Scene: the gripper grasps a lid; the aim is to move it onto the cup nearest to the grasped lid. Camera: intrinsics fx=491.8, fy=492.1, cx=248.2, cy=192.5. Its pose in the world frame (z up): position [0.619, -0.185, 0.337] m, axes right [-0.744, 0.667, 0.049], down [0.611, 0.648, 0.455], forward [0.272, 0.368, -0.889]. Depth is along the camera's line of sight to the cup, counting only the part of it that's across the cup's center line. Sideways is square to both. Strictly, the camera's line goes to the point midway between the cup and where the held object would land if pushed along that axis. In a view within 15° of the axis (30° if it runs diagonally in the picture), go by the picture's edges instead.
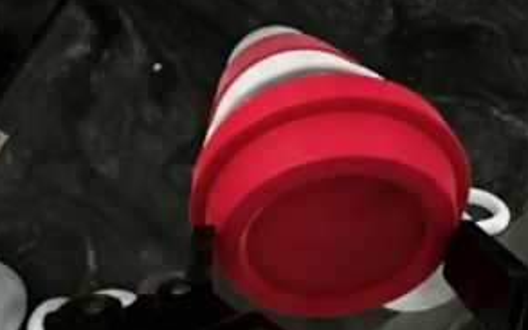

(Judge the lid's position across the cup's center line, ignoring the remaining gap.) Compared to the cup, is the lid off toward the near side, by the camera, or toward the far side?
Toward the near side, 2.0 mm.
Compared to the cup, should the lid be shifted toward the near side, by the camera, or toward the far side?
Toward the far side, 2.0 mm.
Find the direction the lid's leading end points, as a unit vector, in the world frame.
[-0.17, -0.19, -0.97]
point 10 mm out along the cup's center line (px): (318, 187)
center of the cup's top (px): (313, 176)
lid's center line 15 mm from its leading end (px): (329, 218)
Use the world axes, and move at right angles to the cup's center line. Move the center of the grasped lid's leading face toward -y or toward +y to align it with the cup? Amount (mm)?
+y, 1.5 mm
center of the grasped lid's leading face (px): (322, 189)
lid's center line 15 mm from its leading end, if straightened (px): (330, 209)
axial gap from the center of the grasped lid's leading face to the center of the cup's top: 16.1 mm
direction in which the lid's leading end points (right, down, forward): [-0.04, -0.66, 0.75]
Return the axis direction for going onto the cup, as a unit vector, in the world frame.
[0.00, 0.00, -1.00]
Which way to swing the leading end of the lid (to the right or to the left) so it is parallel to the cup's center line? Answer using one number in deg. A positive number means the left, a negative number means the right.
+6
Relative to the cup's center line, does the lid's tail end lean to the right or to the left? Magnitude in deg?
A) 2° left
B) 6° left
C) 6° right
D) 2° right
B
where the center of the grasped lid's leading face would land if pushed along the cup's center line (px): (314, 171)
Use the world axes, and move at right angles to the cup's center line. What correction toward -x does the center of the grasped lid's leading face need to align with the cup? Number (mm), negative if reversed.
-1.8
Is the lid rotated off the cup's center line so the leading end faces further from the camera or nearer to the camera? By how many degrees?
nearer, 13°
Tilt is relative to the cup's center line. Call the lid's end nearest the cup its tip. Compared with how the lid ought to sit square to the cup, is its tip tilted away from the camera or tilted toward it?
Toward it
